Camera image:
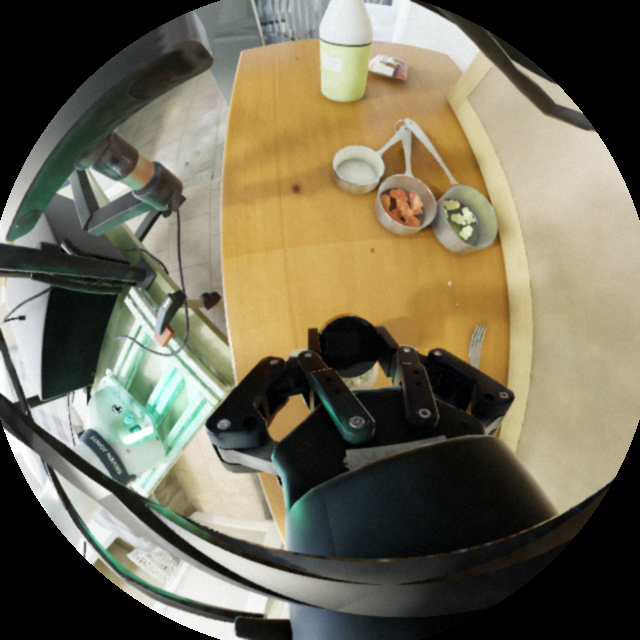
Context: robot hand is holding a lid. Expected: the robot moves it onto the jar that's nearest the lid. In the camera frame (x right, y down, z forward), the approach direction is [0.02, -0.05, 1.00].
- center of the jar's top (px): [351, 367]
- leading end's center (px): [347, 343]
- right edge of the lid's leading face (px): [376, 342]
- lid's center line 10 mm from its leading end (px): [349, 347]
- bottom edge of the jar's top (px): [351, 388]

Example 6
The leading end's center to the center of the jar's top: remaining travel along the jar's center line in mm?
Can't tell exactly at this size: roughly 12 to 32 mm. A closer look would settle it.
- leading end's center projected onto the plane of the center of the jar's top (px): [345, 340]

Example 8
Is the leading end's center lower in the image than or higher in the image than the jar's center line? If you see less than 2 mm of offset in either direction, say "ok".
higher

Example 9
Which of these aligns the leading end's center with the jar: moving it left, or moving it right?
right

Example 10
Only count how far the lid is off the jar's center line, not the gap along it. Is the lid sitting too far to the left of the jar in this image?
Yes

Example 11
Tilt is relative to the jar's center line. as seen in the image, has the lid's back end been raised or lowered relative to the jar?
it's been lowered.

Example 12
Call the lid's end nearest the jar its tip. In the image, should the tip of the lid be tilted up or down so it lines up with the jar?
down
